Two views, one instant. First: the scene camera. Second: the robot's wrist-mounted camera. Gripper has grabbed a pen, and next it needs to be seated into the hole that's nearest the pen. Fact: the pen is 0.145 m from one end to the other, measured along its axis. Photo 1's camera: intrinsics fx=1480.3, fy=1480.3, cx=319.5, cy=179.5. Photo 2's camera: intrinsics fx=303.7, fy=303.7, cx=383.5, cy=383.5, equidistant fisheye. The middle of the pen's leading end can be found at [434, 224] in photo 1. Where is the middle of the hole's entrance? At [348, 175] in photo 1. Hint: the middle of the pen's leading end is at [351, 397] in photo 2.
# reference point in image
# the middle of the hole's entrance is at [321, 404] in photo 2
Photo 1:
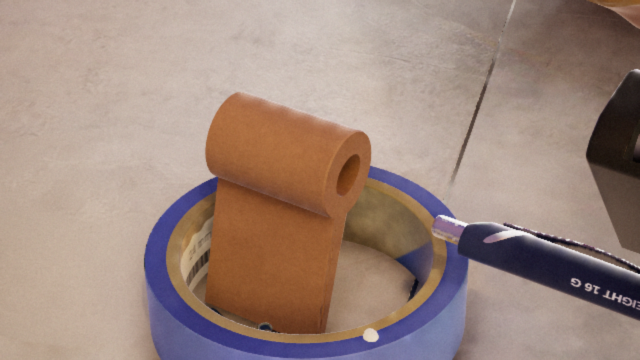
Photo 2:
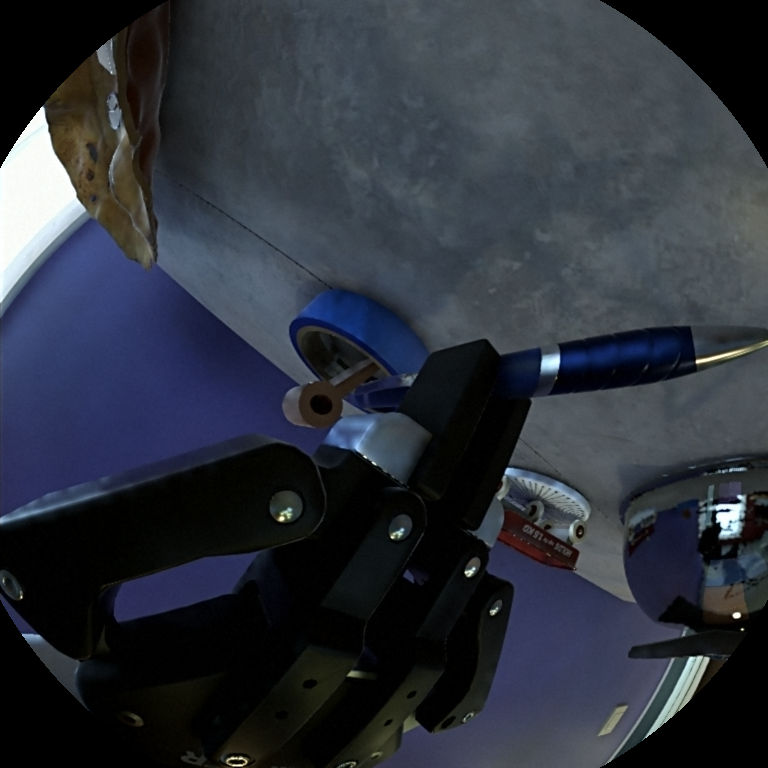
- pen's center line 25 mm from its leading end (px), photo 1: [516, 254]
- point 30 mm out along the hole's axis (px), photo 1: [442, 207]
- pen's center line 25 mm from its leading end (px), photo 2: [378, 394]
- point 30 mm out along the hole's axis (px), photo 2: [343, 402]
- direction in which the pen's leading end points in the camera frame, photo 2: [-0.53, 0.10, 0.84]
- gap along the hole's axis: 28.9 mm
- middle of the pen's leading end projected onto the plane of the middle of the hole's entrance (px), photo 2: [329, 400]
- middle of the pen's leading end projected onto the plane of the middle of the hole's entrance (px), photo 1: [344, 192]

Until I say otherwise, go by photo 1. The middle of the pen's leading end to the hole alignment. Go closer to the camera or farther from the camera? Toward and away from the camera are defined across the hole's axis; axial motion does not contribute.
closer

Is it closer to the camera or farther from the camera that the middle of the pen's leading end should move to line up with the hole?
closer

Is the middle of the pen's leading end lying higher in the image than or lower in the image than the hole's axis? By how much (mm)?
4.9 mm lower

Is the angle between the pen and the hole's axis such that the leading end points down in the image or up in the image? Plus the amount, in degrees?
0 deg

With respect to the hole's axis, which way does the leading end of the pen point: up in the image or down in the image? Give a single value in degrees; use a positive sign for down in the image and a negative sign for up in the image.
0

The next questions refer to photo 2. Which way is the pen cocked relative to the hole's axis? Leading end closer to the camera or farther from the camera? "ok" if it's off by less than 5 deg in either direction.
ok

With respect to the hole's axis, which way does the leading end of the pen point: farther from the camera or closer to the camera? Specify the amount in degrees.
0 deg
